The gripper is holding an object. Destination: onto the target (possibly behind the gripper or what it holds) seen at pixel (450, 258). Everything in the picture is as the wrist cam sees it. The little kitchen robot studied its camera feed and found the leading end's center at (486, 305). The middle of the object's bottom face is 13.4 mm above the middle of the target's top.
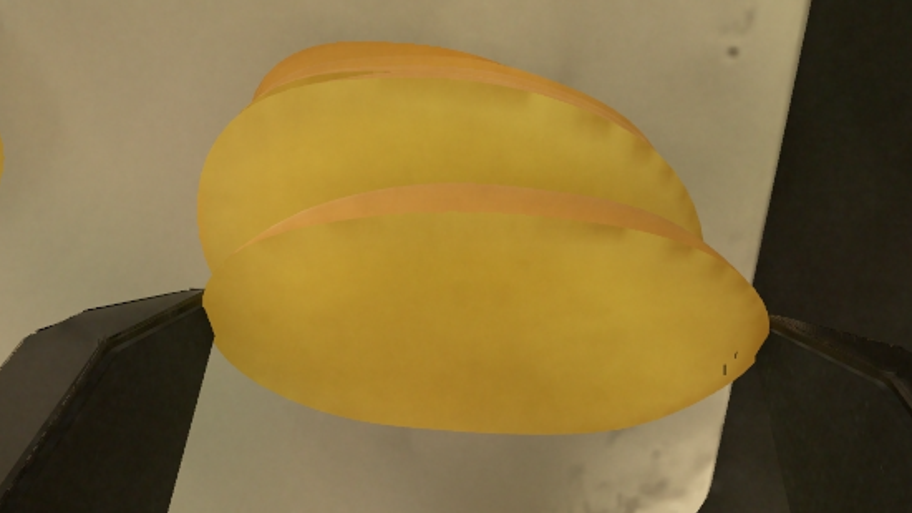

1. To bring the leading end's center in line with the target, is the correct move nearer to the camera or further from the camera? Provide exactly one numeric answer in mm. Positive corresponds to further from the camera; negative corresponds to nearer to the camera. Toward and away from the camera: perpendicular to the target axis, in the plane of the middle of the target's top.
1

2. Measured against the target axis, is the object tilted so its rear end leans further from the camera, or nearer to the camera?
further

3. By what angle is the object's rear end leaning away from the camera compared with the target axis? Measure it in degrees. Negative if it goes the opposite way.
25

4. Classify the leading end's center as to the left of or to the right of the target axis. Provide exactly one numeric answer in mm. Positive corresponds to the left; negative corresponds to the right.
-5

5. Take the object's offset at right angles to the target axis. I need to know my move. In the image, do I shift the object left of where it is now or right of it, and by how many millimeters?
Left of it, 5 mm

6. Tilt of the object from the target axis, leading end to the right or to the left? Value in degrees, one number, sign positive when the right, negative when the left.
-1
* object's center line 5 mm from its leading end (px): (485, 339)
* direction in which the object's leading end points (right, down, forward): [0.02, -0.78, 0.62]
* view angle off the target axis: 28 degrees
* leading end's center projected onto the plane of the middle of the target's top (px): (486, 255)
